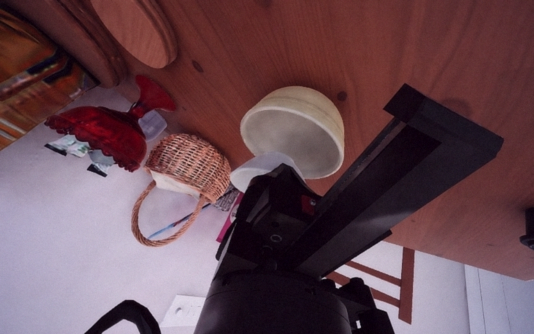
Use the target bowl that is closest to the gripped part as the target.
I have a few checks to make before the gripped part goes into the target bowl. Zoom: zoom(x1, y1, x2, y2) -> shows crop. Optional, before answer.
zoom(160, 40, 350, 230)
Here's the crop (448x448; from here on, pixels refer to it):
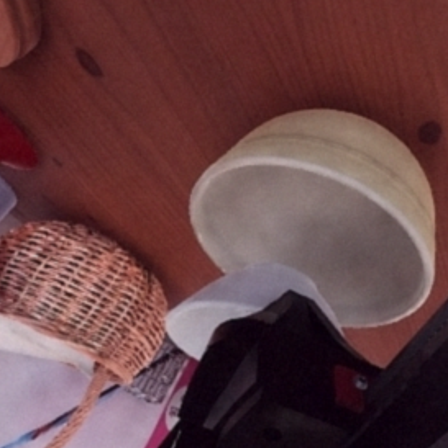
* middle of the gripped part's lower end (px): x=278, y=286
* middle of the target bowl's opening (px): x=299, y=260
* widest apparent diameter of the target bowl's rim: 242 px
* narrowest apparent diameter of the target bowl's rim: 137 px
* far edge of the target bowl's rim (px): x=276, y=306
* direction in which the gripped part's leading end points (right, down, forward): [0.28, -0.84, 0.47]
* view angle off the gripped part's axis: 59°
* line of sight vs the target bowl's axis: 57°
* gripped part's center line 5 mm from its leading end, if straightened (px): x=274, y=294
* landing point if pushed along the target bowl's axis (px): x=284, y=272
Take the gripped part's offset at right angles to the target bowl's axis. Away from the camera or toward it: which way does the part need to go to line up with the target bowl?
toward
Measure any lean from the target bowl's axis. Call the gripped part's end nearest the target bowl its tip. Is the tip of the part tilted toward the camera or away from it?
away
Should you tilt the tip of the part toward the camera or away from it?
toward
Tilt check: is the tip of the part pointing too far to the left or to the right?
left
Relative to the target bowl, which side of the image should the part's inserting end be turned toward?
Right
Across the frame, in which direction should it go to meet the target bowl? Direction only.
right
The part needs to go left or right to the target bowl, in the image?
Right
